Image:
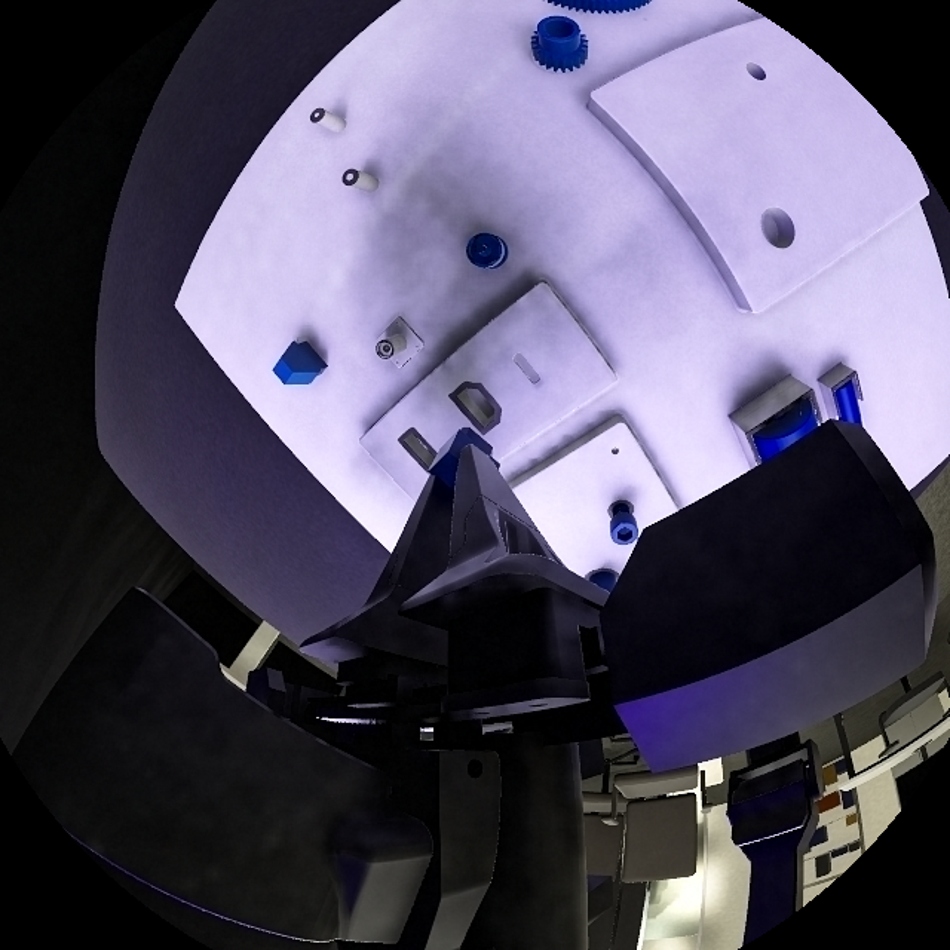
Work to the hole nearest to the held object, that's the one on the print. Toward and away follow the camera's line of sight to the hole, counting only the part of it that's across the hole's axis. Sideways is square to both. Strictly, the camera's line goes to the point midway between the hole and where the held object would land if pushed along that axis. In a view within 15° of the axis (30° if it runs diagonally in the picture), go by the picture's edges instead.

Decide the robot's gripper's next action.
Tilt the held object's tail end 3° to the left and 3° toward the viewer, pivoting on its leading end. Shift the held object 6.7 mm to the left and 8.6 mm toward the viewer. Then guide it straight in.

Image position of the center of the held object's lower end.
(475, 443)

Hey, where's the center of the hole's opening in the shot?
(477, 405)

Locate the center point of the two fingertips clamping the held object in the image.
(460, 465)

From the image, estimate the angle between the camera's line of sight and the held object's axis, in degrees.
32°

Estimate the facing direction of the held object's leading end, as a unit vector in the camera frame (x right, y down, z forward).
[0.19, -0.56, 0.81]

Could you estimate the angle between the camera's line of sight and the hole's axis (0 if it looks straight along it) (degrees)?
23°

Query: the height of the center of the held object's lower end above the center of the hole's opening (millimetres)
14.7 mm

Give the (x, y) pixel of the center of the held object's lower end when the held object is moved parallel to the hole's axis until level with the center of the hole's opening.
(482, 429)
